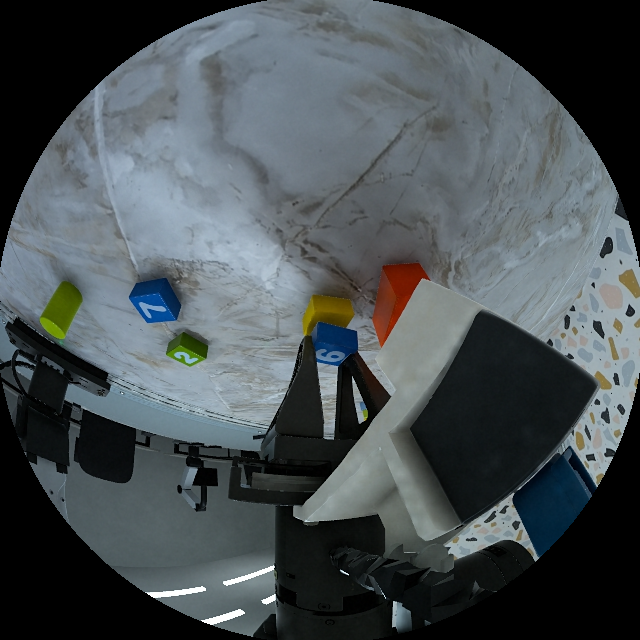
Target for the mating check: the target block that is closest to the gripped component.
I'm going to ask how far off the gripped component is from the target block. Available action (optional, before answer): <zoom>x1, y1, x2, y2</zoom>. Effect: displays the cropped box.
<zoom>290, 270, 390, 370</zoom>
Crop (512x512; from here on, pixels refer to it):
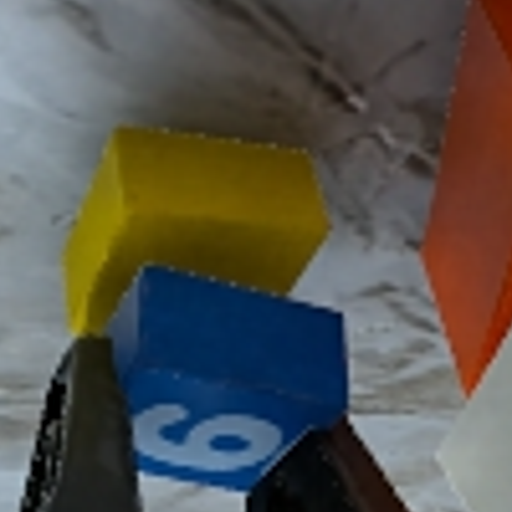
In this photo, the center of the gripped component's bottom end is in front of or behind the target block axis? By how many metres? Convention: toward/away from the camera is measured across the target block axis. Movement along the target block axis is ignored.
Behind, 0.0032 m
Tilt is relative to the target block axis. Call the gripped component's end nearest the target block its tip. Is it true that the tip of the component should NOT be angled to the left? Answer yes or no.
no
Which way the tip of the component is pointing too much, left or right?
It points too much to the right.
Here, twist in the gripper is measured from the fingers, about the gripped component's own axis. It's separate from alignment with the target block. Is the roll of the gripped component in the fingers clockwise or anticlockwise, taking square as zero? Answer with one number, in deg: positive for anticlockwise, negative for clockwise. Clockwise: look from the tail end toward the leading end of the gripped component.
-1.0
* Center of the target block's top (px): (197, 287)
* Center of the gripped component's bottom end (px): (207, 339)
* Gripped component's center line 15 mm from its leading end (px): (205, 438)
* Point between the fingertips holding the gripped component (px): (194, 377)
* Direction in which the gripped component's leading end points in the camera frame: [0.04, -0.80, 0.60]
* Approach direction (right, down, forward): [-0.13, -0.79, 0.60]
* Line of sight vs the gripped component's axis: 57.1°
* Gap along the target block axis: 0.0064 m
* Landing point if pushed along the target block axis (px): (200, 300)
